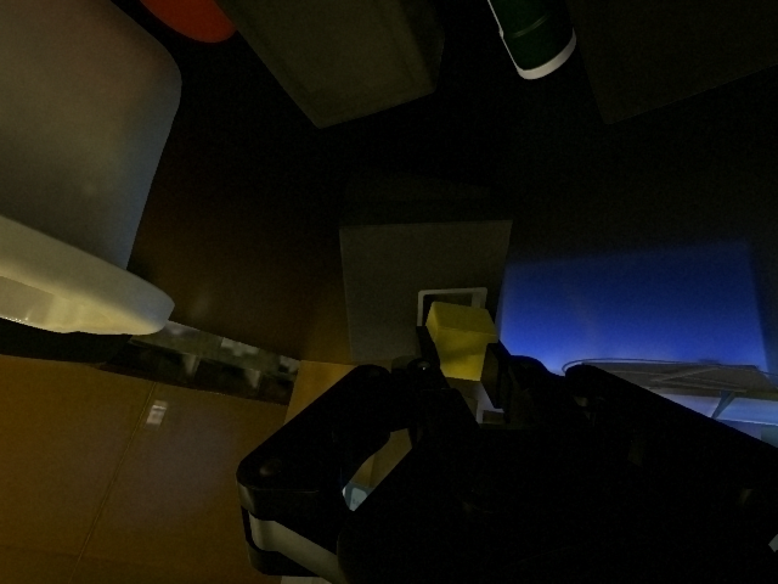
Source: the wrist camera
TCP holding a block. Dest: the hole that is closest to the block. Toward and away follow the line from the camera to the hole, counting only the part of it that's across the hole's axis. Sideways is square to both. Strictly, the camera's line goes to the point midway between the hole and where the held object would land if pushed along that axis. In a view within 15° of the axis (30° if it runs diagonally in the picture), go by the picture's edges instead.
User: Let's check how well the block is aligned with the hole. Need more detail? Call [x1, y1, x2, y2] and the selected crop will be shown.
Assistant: [390, 270, 520, 400]
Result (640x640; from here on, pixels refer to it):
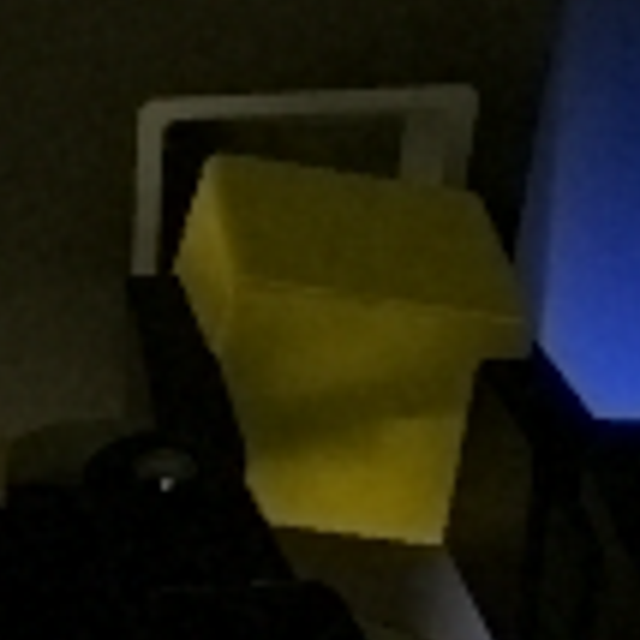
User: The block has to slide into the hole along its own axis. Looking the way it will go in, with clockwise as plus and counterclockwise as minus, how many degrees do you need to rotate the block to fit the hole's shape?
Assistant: -11°
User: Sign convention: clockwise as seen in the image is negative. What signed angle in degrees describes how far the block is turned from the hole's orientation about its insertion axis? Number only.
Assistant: -11
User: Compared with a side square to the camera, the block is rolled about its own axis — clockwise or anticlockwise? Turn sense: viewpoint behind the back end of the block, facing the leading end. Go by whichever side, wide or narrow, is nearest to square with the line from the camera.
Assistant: clockwise
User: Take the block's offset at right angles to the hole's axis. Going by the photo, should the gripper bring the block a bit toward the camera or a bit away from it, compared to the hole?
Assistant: A bit toward the camera, 3 mm.
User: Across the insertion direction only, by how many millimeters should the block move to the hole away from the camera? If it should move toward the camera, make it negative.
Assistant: -3 mm
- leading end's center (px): x=307, y=278
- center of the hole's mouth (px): x=297, y=229
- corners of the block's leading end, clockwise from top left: x=206, y=145, x=483, y=188, x=398, y=400, x=141, y=363
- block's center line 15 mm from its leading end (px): x=333, y=374
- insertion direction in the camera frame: [-0.06, -0.52, 0.85]
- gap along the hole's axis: 4 mm
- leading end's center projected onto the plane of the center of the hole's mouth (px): x=297, y=252
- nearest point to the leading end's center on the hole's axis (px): x=307, y=255
